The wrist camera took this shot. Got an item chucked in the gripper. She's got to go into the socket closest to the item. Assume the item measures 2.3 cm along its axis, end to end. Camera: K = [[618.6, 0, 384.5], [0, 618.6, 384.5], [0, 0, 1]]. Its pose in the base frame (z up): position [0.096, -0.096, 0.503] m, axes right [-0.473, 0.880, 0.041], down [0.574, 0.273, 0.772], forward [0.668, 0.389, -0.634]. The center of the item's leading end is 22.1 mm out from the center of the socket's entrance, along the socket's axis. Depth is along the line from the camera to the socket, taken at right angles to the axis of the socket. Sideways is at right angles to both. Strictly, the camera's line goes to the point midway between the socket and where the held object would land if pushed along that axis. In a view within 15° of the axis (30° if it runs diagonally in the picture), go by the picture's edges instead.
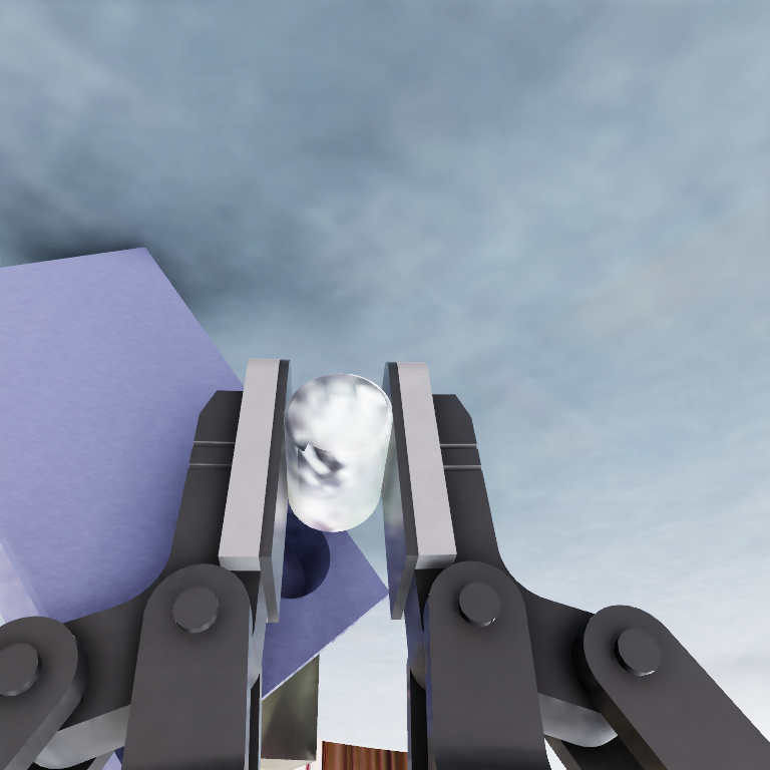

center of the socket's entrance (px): (288,553)
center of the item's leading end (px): (334,490)
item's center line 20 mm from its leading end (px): (339,423)
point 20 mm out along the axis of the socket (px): (329,510)
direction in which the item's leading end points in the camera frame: [-0.10, 0.65, 0.75]
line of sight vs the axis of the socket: 31 deg
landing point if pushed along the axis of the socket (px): (289,540)
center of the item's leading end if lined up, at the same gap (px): (334,505)
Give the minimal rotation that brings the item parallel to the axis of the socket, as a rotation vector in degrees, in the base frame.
[0, 1, -23]
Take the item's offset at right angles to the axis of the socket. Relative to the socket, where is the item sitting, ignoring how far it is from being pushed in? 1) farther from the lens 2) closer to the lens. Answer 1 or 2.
1
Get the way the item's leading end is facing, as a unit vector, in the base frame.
[0.92, 0.39, 0.02]
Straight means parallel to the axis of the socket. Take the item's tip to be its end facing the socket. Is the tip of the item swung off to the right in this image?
Yes.
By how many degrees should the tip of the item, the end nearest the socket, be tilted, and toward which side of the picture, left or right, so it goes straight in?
19° to the left
